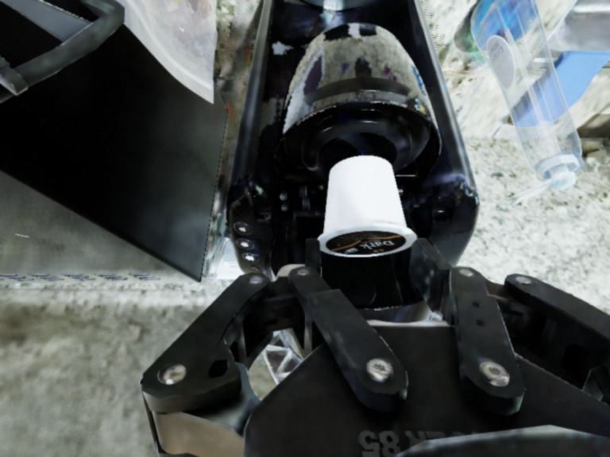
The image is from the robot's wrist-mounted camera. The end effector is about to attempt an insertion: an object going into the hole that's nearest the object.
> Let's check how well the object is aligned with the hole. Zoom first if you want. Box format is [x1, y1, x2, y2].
[260, 90, 450, 280]
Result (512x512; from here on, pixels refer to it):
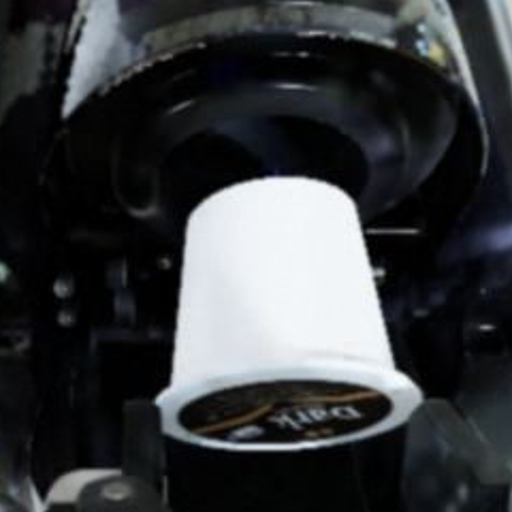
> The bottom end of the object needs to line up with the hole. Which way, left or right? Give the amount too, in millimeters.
2.2 mm left
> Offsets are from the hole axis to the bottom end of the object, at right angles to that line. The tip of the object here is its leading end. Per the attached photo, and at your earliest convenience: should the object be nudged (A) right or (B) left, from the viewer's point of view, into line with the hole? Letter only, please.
B
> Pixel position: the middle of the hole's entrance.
(257, 187)
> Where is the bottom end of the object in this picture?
(270, 224)
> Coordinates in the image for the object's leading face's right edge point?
(357, 216)
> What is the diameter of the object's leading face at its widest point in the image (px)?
171
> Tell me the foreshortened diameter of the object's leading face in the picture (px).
86
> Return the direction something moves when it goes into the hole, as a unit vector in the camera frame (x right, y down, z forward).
[0.02, -0.92, 0.39]
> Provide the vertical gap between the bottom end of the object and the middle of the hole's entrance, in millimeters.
9.8
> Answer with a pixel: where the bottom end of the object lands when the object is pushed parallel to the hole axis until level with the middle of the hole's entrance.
(267, 187)
